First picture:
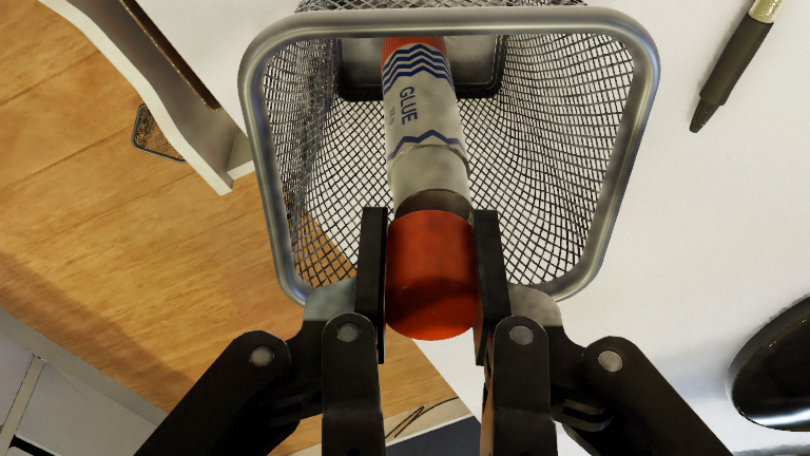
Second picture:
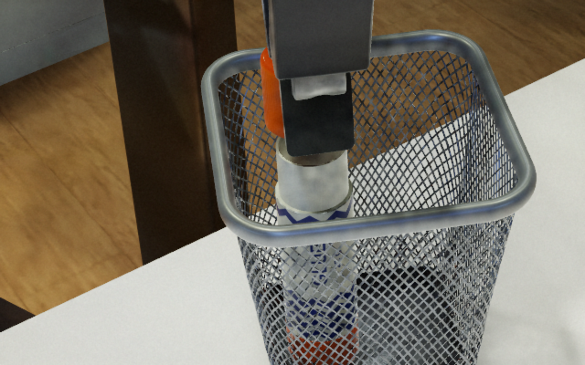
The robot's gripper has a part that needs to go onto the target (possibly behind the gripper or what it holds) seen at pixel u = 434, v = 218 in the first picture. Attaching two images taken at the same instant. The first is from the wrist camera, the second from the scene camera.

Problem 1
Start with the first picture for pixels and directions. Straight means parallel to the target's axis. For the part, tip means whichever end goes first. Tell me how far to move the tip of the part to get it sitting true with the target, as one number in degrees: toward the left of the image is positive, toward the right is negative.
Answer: 3°

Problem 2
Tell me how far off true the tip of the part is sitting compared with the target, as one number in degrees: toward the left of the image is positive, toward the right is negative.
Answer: -3°

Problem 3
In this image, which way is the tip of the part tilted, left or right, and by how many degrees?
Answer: Right, 3 degrees

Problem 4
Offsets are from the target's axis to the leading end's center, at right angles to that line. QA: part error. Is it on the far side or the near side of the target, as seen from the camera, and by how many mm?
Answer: Far side, 0.7 mm

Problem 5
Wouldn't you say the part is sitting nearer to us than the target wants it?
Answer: No

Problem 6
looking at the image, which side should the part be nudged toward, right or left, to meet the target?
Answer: right

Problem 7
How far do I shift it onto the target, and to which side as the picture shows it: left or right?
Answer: 2.1 mm to the right

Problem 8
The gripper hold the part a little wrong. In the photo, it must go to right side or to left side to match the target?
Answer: Right side
